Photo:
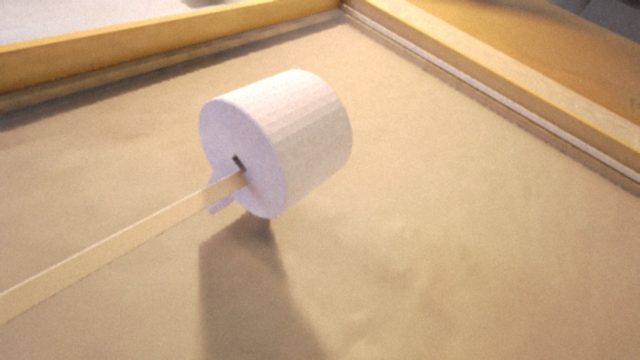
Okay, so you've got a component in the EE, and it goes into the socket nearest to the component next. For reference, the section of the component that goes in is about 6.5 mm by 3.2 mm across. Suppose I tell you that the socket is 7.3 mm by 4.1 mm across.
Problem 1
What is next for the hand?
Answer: Tilt the component's back end 8 degrees farther from the camera, pivoting on its leading end. Twist it 10 degrees counterclockwise, as seen from its back end. Shift the component 0.0048 m up in the image and 0.0027 m closer to the camera. Then slide it straight in.
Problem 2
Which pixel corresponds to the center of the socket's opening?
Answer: (239, 163)
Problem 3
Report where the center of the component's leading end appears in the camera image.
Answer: (242, 177)
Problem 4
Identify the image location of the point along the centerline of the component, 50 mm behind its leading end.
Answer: (94, 262)
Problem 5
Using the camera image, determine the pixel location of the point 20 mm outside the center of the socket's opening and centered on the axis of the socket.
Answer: (189, 191)
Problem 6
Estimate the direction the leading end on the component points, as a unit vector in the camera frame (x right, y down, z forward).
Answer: [0.56, -0.43, 0.71]
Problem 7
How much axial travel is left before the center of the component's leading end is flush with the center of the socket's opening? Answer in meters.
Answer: 0.0005 m
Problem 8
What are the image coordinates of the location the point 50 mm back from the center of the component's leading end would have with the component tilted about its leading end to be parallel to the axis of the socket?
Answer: (94, 266)
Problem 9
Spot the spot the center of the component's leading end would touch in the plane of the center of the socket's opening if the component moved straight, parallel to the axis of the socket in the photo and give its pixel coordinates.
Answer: (243, 177)
